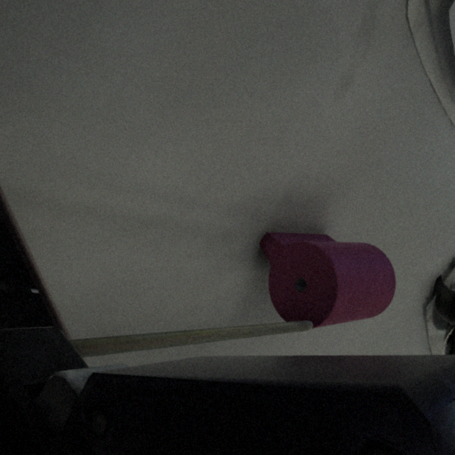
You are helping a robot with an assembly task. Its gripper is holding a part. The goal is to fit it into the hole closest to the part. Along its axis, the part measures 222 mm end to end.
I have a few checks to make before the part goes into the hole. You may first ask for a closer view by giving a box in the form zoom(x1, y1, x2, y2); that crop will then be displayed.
zoom(240, 240, 380, 380)
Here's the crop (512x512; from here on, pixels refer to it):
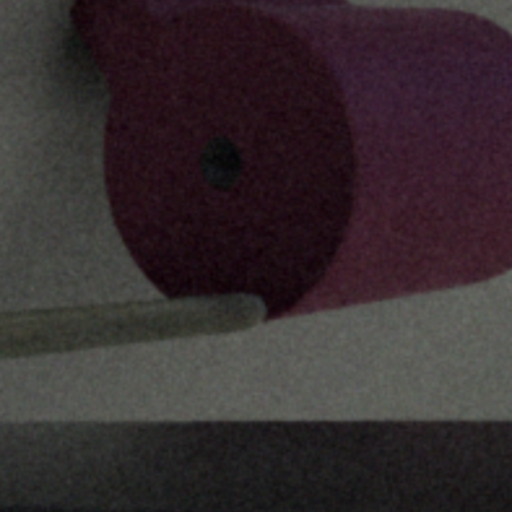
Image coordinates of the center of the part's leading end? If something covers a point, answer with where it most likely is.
(255, 310)
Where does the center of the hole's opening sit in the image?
(221, 162)
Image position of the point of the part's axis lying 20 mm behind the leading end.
(162, 319)
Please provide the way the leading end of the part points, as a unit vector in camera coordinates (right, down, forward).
[0.67, 0.09, 0.74]
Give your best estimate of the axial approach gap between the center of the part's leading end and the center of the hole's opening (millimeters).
1
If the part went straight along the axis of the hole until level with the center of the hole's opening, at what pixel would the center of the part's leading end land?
(259, 309)
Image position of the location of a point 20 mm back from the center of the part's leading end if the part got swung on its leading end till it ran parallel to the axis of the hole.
(152, 327)
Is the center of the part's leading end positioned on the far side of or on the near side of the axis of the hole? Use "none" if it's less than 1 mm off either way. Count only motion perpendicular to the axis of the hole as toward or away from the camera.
Near side
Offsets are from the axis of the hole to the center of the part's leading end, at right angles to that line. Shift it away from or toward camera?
Away
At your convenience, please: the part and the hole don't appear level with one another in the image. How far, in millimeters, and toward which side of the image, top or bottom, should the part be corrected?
Toward the top, 19 mm
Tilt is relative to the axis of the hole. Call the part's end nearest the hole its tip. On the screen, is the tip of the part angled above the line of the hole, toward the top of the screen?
No
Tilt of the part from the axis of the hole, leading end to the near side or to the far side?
Far side
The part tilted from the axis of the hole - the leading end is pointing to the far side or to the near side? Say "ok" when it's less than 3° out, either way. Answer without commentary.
Far side
